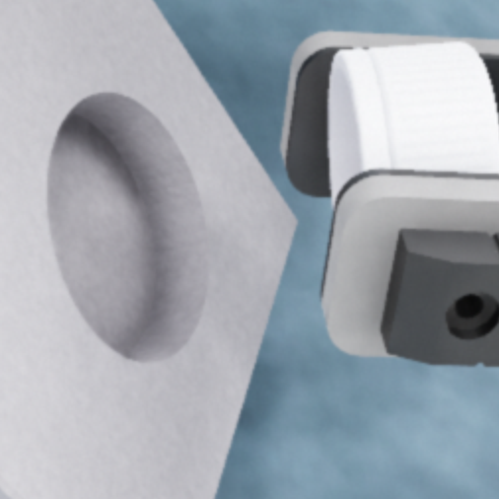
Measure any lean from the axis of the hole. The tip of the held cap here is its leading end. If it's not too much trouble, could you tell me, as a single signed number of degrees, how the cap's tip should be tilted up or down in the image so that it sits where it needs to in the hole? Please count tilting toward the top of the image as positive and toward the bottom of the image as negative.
-7.0°
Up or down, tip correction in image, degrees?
Down 7.0°
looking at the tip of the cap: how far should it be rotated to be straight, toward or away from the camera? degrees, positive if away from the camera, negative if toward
+33.5°
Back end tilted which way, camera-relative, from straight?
Away from the camera.
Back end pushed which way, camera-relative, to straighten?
Toward the camera.
